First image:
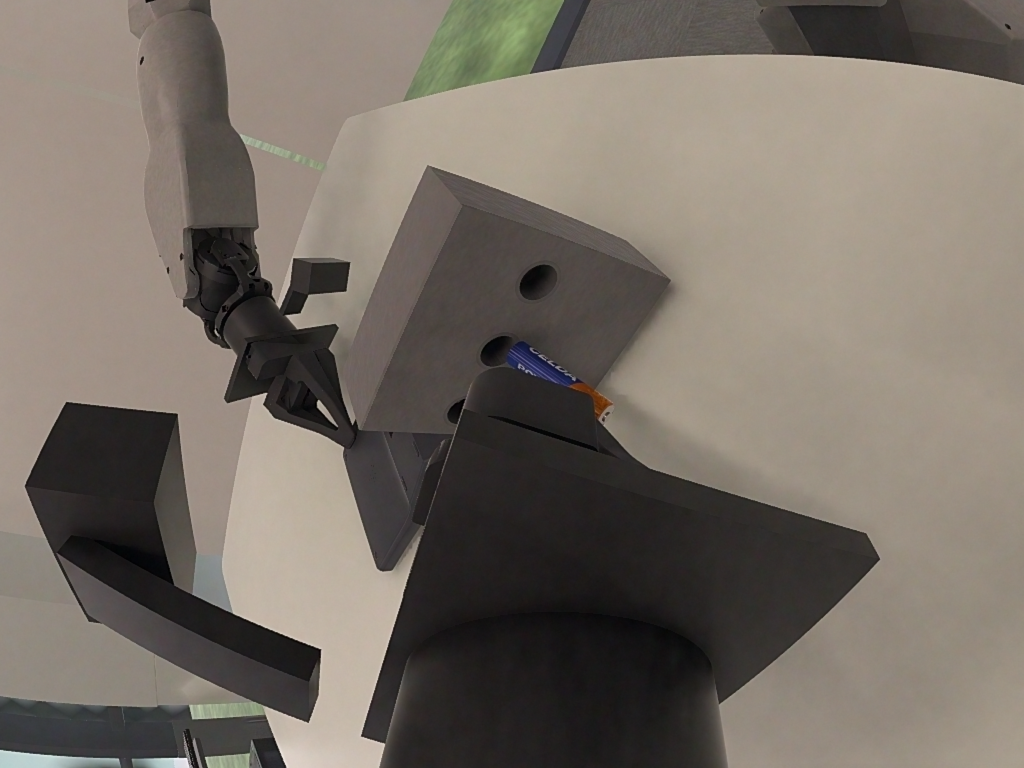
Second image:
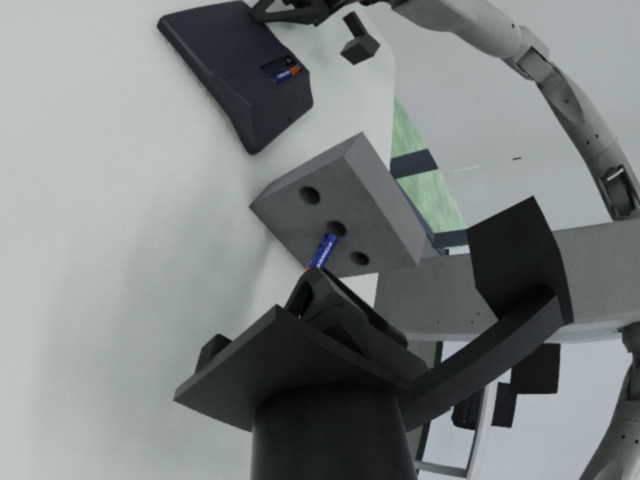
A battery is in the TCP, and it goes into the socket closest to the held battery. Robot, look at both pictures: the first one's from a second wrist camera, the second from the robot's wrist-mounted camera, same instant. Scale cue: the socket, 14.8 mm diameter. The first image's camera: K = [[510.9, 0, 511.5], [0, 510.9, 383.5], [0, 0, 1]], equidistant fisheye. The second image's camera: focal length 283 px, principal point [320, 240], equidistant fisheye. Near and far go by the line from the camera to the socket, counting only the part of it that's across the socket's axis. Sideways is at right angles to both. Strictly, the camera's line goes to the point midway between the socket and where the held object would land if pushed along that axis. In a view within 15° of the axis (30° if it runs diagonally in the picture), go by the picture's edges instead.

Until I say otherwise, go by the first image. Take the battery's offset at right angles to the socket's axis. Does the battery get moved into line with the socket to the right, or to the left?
left

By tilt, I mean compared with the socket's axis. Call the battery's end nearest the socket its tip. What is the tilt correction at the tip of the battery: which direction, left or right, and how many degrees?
Right, 18°
